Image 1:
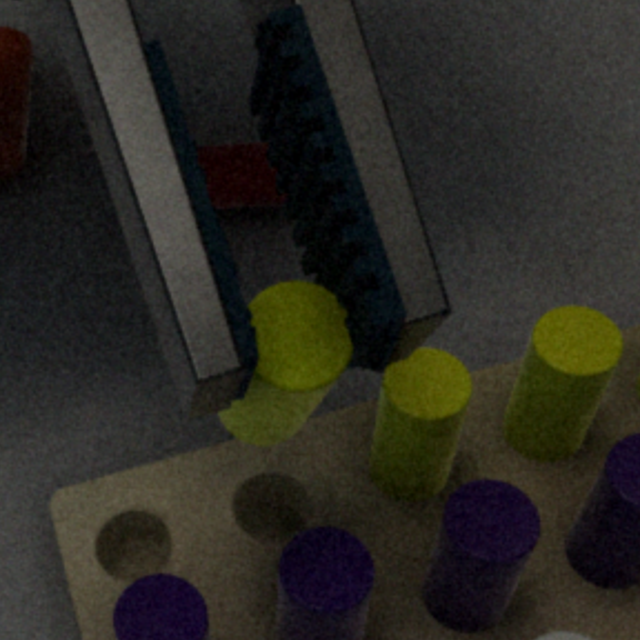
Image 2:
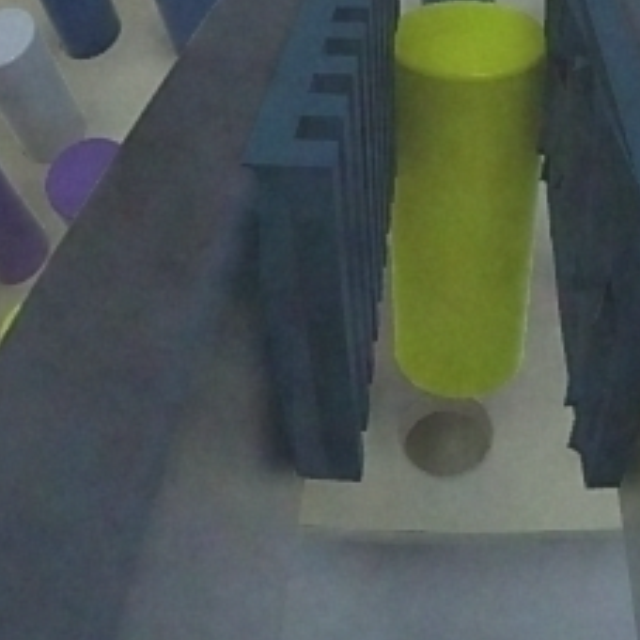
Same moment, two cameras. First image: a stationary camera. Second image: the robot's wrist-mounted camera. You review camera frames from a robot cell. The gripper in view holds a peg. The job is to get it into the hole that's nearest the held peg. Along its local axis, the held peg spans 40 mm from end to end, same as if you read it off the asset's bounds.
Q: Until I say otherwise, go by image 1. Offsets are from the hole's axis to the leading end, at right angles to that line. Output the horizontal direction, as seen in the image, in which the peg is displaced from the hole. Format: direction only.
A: left
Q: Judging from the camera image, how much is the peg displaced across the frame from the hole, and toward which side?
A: 2 mm toward the left
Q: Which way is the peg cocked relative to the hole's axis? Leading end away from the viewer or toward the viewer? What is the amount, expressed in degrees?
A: 21 degrees away
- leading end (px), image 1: (261, 401)
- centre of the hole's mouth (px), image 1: (271, 505)
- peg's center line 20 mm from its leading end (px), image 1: (277, 372)
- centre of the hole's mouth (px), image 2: (445, 432)
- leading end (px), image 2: (459, 351)
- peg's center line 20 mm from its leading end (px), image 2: (463, 217)
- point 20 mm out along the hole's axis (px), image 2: (444, 394)
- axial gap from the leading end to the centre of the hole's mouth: 37 mm
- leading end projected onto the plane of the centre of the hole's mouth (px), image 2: (457, 432)
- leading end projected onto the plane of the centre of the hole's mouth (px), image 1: (261, 508)
